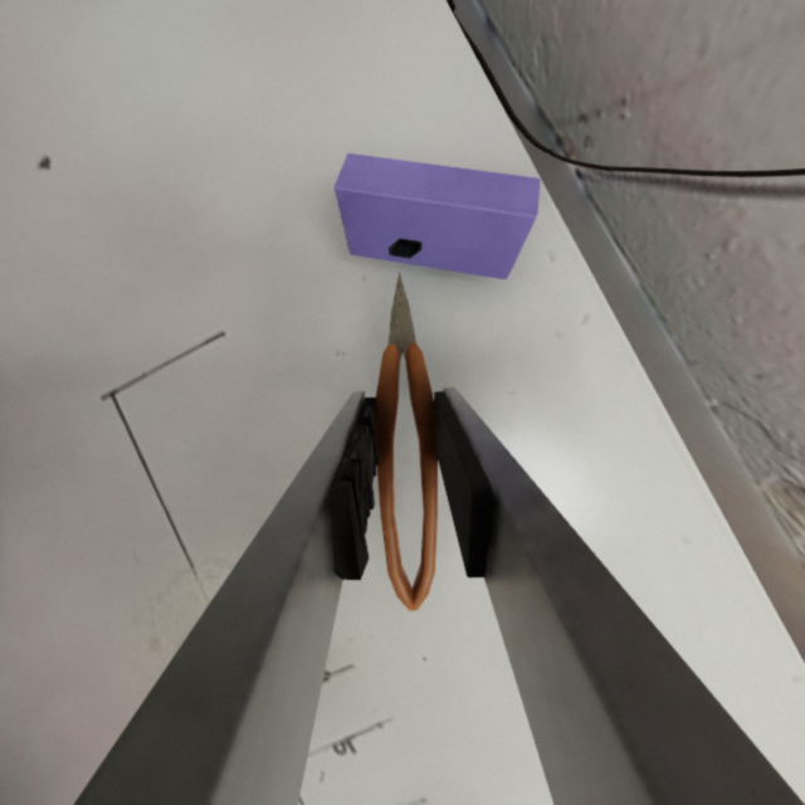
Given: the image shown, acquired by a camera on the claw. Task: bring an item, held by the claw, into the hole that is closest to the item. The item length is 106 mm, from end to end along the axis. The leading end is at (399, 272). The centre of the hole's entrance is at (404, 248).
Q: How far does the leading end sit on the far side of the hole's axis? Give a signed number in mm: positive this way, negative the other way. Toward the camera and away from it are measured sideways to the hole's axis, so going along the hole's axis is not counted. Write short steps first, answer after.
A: Leading end at (399, 272), hole at (404, 248)
Gap along the axis ≈ 12.5 mm
Pushed straight in, it lands at (406, 245)
Its miss has a component of 3.7 px nearer to the camera
Scale that way ≈ 2.27 px/mm
Offset = 3.7 / 2.27 = 1.6 mm
Answer: -1.6
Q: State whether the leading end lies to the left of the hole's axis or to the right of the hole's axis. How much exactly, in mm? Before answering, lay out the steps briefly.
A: Leading end at (399, 272), hole at (404, 248)
Gap along the axis ≈ 12.5 mm
Pushed straight in, it lands at (406, 245)
Its miss has a component of 0.6 px to the right
Scale that way ≈ 2.79 px/mm
Offset = 0.6 / 2.79 = 0.2 mm
Answer: Right, 0.2 mm
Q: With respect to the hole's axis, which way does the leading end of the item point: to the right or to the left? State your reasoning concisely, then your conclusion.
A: Leading end at (399, 272)
50 mm back along its center line: (405, 416)
If it were straight, that would be at (362, 407)
The difference has a component of 45.8 px to the right
At about 3.24 px/mm, that's 45.8 / 3.24 = 14.1 mm
Its rear end leans asin(14.1 / 50) = 16° that way, so its leading end points to the left
Answer: Left
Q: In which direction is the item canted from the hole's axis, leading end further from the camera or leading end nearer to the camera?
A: Nearer
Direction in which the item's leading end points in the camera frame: [-0.04, -0.99, 0.12]
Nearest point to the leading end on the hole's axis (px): (397, 275)
